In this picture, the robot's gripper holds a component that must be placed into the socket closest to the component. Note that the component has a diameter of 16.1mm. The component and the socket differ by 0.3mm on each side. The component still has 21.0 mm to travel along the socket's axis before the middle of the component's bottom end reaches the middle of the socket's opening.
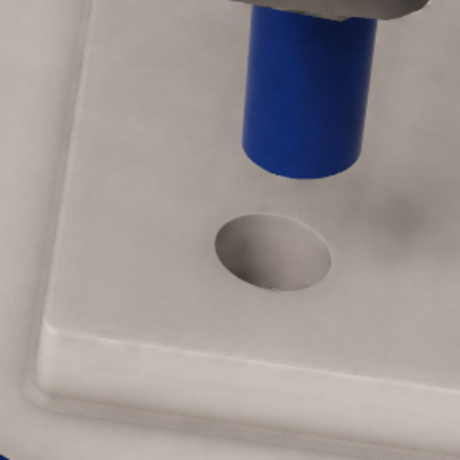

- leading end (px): (301, 146)
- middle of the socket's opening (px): (273, 250)
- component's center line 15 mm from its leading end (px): (310, 51)
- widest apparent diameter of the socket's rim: 118 px
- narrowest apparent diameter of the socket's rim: 74 px
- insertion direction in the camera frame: [-0.11, 0.71, 0.70]
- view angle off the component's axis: 54.7 degrees
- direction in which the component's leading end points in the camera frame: [0.00, 0.73, 0.68]
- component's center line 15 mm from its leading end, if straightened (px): (324, 53)
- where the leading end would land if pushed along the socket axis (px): (272, 263)

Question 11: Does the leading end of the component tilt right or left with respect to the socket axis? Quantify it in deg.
right, 6.7 degrees

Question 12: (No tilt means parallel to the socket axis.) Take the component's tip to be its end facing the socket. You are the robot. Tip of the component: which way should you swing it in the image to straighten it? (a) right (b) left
b

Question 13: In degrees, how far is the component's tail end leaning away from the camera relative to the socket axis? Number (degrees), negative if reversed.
0.2
